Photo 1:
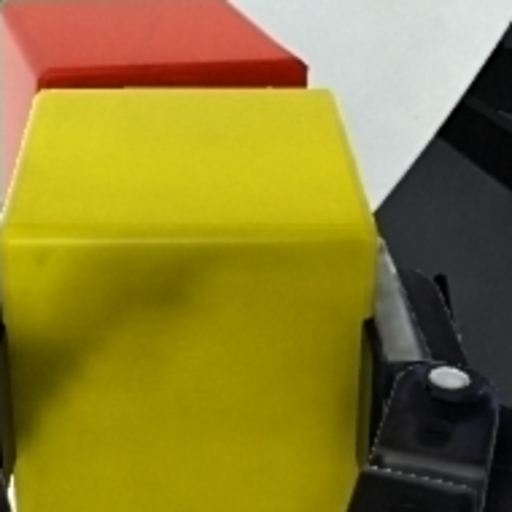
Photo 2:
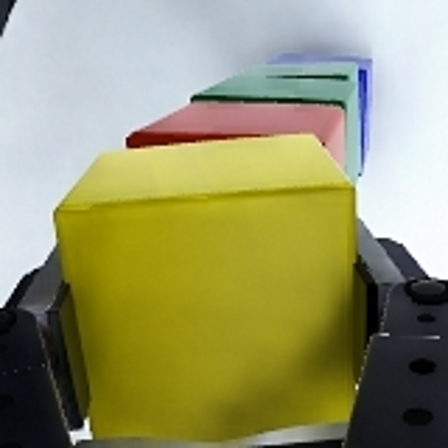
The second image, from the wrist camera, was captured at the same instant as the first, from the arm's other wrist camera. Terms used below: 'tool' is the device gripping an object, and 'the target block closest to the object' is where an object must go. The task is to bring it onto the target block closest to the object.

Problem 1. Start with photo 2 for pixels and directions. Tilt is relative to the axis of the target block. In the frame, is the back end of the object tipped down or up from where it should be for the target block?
up
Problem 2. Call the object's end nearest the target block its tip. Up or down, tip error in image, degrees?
Down 3.0°
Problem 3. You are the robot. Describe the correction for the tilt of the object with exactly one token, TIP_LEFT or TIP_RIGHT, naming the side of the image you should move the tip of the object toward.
TIP_RIGHT
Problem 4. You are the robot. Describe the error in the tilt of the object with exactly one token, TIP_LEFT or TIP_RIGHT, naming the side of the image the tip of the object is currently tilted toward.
TIP_LEFT
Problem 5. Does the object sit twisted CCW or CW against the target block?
It sits twisted 3.3° CCW.
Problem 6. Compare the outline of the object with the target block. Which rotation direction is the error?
Counterclockwise
